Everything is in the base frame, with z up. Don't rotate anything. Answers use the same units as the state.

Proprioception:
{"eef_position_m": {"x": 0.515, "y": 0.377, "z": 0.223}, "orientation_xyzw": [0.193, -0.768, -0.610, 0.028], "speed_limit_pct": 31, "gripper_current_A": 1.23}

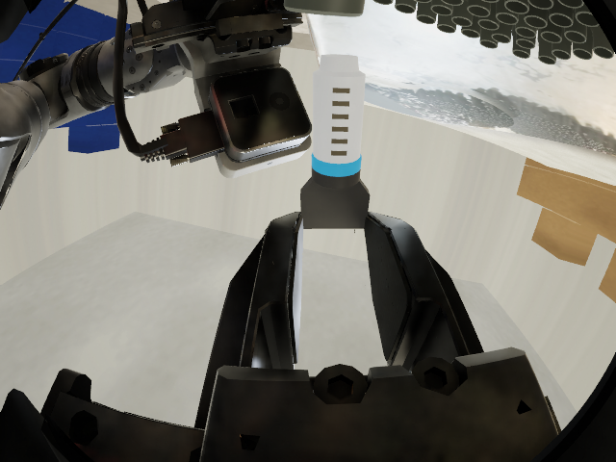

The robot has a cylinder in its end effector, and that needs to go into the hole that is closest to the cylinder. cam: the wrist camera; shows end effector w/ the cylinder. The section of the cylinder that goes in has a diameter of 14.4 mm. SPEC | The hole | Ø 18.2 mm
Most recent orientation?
[0.193, -0.768, -0.610, 0.028]
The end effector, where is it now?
{"x": 0.515, "y": 0.377, "z": 0.223}
